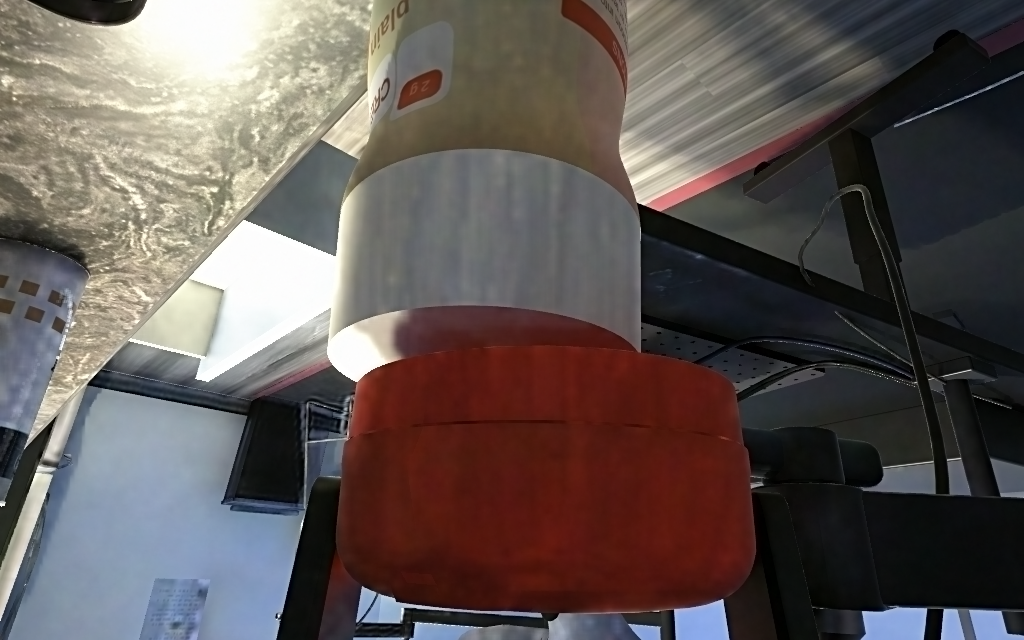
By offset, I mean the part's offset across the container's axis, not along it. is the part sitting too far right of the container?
yes
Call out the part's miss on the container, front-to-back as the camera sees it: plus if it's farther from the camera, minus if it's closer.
-6.2 mm
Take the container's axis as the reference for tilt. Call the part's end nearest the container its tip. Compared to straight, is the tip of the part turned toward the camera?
Yes
